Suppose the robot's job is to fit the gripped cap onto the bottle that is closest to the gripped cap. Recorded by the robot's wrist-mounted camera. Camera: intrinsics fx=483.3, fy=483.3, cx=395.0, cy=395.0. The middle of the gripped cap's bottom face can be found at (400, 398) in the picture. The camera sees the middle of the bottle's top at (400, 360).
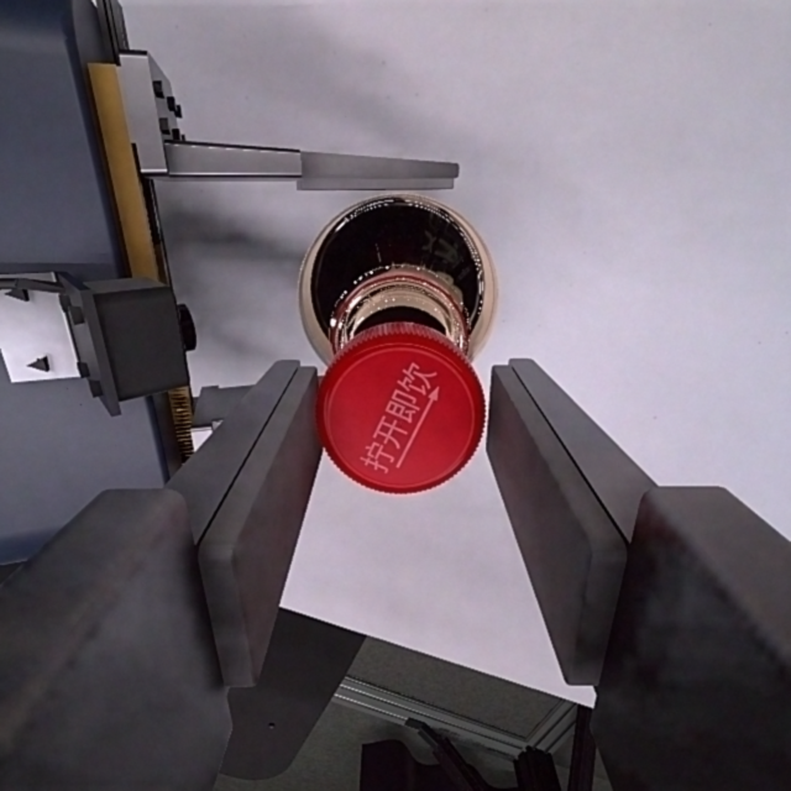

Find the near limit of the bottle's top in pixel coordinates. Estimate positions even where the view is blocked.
(398, 296)

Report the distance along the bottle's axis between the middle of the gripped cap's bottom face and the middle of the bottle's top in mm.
5.6 mm

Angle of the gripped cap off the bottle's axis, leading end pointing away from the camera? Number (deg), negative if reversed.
6

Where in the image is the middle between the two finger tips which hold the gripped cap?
(404, 409)

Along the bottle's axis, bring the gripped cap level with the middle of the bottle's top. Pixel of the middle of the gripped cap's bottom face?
(399, 388)

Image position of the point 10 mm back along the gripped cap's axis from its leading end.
(400, 415)

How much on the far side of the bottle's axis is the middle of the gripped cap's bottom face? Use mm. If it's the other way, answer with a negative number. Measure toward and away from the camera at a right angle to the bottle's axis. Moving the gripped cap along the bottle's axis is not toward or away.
6.0

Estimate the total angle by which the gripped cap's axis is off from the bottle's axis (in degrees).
6°
